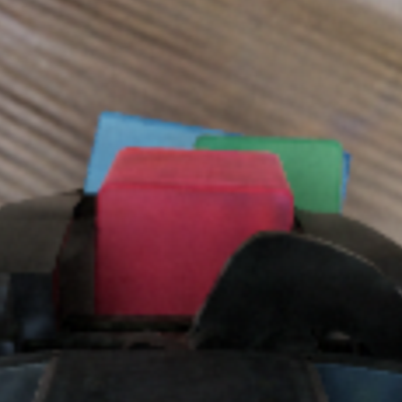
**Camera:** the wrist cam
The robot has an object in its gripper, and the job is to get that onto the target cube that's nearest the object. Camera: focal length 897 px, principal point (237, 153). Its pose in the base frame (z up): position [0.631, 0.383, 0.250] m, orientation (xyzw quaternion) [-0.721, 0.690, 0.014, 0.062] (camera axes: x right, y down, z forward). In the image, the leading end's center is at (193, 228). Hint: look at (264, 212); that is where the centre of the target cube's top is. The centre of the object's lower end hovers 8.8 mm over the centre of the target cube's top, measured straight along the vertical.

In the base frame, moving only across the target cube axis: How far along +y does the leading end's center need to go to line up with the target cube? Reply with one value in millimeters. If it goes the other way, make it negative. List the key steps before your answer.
Move right ≈ 12.4 mm, along [0.05, -1.00, 0.00]
Move toward the bottom of the picture ≈ -3.1 mm, along [-1.00, -0.05, 0.00]
y: 12.4 × -1.0 + -3.1 × -0.05 = -12.2 mm
=> -12.2
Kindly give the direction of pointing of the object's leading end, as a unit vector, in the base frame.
[0.25, 0.16, -0.95]
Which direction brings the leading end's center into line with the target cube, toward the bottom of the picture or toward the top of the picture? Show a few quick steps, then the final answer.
Leading end at (193, 228), target cube at (264, 212)
Gap along the axis ≈ 8.8 mm
Pushed straight on, it lands at (200, 228)
Its miss has a component of 16.1 px toward the bottom of the picture
Scale that way ≈ 5.19 px/mm
Offset = 16.1 / 5.19 = 3.1 mm
=> up
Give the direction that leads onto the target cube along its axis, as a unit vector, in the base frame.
[0.00, 0.00, -1.00]
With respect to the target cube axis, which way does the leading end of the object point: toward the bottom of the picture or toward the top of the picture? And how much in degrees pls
15 deg up
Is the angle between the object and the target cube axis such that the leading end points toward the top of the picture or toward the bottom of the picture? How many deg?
15 deg up
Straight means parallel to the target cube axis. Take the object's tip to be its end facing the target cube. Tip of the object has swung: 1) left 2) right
1
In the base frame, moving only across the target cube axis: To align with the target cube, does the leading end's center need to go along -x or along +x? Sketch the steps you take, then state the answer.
Move right ≈ 12.4 mm, along [0.05, -1.00, 0.00]
Move toward the bottom of the picture ≈ -3.1 mm, along [-1.00, -0.05, 0.00]
x: 12.4 × 0.05 + -3.1 × -1.0 = 3.7 mm
=> +x
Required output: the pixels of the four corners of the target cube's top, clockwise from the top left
(191, 132), (344, 138), (338, 294), (184, 285)
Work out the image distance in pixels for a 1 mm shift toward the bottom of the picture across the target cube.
5.2
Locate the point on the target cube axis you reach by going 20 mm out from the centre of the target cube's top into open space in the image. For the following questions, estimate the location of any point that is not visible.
(255, 211)
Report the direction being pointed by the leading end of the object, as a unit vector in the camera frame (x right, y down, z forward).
[-0.05, -0.19, 0.98]
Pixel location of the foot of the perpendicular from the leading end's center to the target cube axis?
(260, 211)
